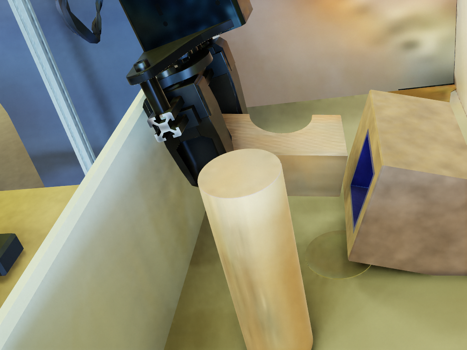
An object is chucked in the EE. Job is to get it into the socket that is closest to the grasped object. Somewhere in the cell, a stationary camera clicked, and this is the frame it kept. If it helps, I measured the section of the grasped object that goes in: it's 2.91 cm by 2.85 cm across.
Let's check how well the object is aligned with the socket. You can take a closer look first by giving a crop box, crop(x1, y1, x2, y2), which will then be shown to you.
crop(240, 50, 460, 270)
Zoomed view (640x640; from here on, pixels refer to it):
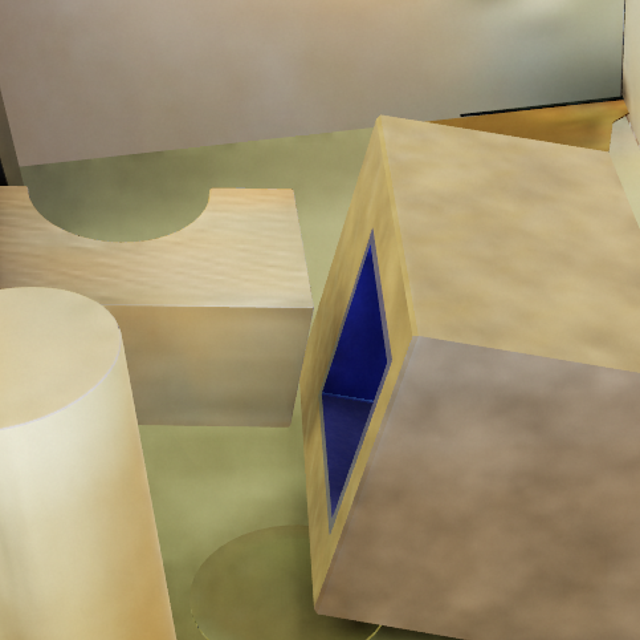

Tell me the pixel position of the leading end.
(292, 308)

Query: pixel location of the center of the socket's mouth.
(351, 379)

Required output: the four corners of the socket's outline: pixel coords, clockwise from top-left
(370, 243), (387, 362), (331, 519), (321, 393)

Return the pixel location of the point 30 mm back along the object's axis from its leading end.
(115, 306)

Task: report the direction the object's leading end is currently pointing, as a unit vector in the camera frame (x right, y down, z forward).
[1.00, 0.01, -0.03]

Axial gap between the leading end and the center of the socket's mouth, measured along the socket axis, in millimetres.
8.1 mm

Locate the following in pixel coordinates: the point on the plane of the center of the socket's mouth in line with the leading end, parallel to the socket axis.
(339, 316)

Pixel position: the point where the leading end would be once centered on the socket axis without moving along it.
(300, 371)

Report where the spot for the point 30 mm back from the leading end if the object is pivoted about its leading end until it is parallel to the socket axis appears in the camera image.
(117, 279)

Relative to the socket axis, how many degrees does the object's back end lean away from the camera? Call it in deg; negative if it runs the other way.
-1

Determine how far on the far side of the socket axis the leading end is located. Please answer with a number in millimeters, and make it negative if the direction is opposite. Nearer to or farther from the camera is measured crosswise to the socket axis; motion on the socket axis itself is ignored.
18.8

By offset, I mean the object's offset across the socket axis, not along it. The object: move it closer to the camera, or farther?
Closer

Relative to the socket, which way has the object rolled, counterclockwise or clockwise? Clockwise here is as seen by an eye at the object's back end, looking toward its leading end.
Clockwise

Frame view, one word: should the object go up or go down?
down

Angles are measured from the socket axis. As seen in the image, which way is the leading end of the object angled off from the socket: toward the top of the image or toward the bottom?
top

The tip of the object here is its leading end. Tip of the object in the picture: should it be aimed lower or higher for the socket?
lower
